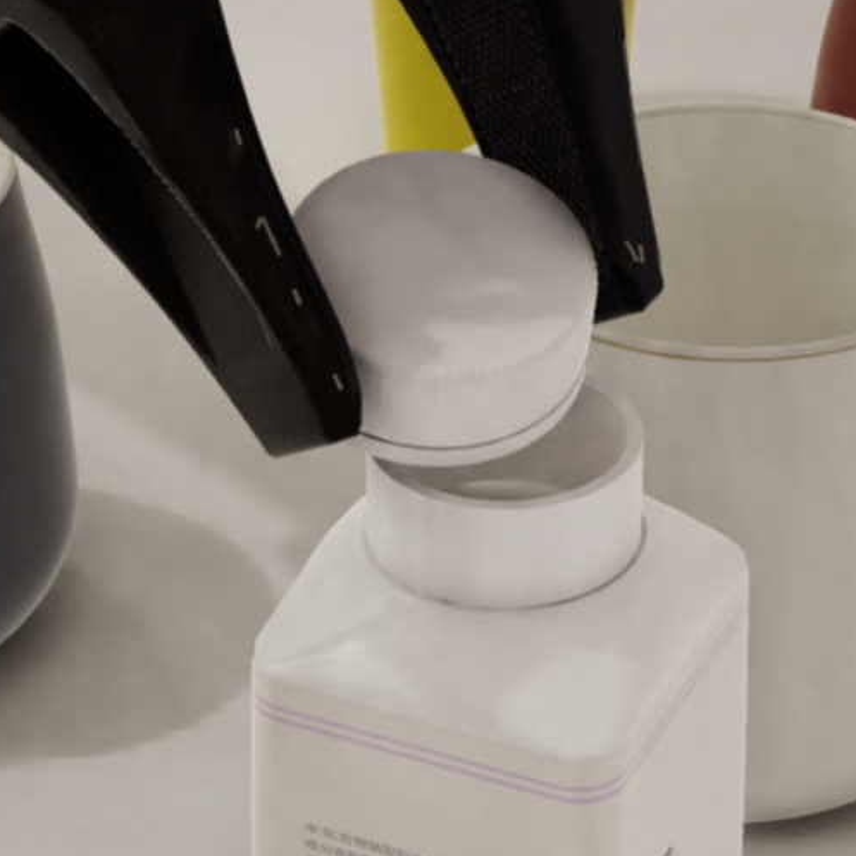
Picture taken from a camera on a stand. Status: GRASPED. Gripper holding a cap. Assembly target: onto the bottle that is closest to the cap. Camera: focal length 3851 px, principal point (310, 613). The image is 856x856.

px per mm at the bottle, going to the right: 7.6
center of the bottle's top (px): (504, 432)
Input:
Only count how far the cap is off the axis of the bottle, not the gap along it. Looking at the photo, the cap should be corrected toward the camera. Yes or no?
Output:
Yes
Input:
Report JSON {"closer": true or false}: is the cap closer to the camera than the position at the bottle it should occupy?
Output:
{"closer": false}
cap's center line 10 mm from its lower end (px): (434, 294)
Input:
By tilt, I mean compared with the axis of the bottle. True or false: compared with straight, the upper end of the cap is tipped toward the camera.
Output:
True
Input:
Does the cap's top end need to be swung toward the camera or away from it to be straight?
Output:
The top end needs to be swung away from the camera.
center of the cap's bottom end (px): (428, 345)
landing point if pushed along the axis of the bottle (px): (429, 402)
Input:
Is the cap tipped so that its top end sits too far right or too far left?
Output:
right
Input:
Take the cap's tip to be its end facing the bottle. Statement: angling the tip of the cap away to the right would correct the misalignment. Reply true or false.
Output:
true
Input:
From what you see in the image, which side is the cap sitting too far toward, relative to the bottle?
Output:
The left
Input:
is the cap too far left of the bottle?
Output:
yes
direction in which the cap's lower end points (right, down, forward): [-0.06, 0.61, 0.79]
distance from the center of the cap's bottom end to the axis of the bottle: 13 mm
